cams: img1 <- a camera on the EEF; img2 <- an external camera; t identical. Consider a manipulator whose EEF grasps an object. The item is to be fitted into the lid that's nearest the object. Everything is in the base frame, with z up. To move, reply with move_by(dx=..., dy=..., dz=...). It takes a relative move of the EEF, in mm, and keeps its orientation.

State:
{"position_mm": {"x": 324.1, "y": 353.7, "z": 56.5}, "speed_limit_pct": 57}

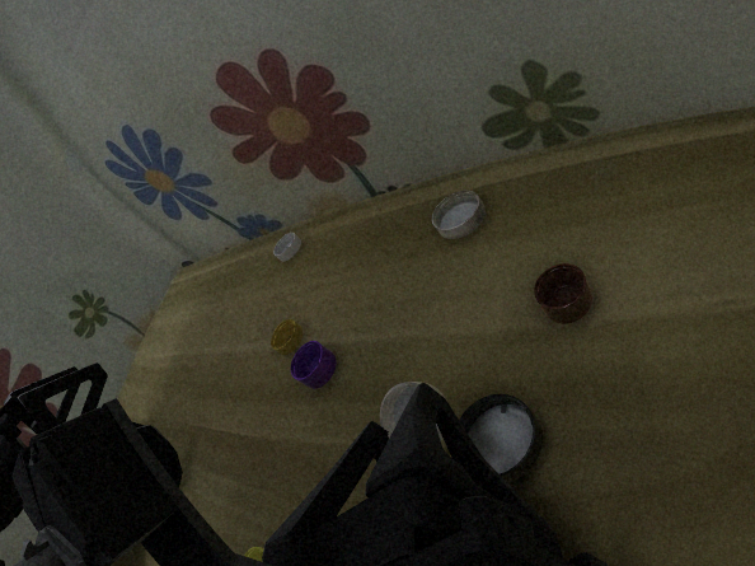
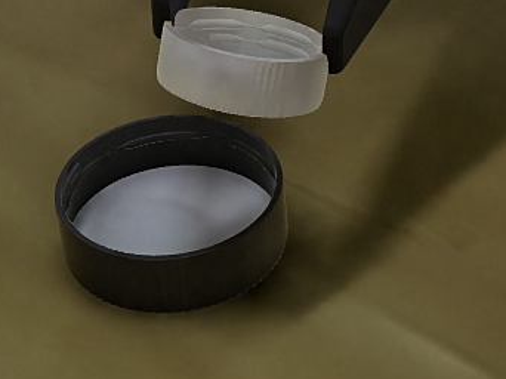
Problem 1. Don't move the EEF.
move_by(dx=0.0, dy=0.0, dz=0.0)
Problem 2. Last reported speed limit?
57%
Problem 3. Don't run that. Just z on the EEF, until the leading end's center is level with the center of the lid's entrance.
move_by(dx=0.0, dy=0.0, dz=-31.8)
